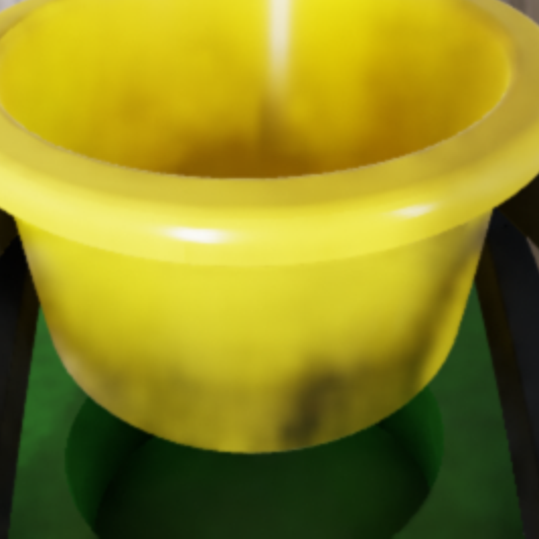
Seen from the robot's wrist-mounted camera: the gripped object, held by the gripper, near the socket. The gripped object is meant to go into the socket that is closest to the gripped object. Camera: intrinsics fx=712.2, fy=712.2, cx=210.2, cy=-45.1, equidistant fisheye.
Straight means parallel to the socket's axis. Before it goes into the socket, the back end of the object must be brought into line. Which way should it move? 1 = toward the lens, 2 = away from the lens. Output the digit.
2
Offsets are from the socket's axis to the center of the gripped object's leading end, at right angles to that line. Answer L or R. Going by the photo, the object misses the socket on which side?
R
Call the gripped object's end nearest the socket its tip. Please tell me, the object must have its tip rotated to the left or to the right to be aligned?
To the right.
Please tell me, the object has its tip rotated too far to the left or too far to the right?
Too far to the left.
